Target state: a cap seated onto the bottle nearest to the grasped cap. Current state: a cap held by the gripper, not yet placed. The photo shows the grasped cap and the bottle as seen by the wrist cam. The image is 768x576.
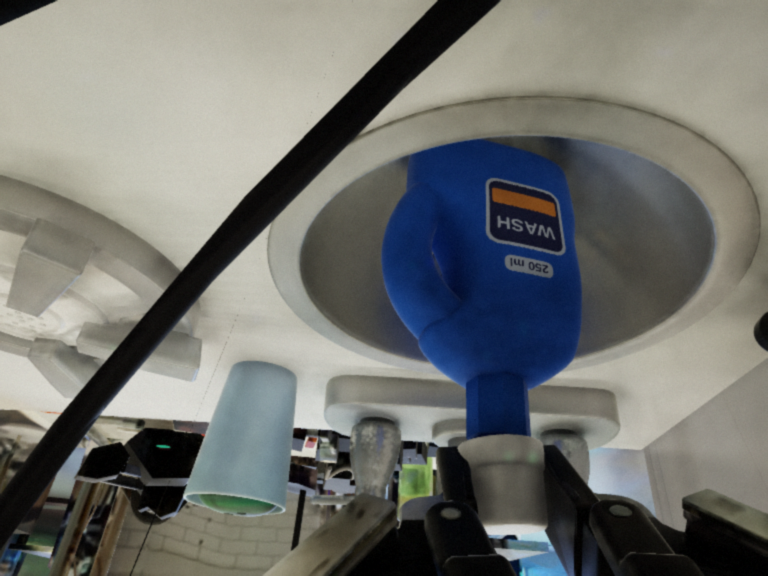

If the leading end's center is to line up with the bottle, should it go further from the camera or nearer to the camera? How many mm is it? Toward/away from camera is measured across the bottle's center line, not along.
5.9 mm further

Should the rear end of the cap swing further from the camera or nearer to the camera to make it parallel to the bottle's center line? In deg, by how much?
1° nearer

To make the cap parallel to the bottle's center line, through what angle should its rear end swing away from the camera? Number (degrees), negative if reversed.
-1
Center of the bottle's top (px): (498, 440)
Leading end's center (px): (499, 446)
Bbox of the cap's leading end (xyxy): [457, 433, 542, 458]
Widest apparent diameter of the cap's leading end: 86 px
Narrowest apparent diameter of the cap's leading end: 24 px
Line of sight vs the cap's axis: 74°
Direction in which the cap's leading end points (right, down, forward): [0.00, -0.84, 0.54]
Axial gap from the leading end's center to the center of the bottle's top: 3.6 mm
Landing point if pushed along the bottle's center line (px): (498, 435)
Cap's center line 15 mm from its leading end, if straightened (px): (501, 499)
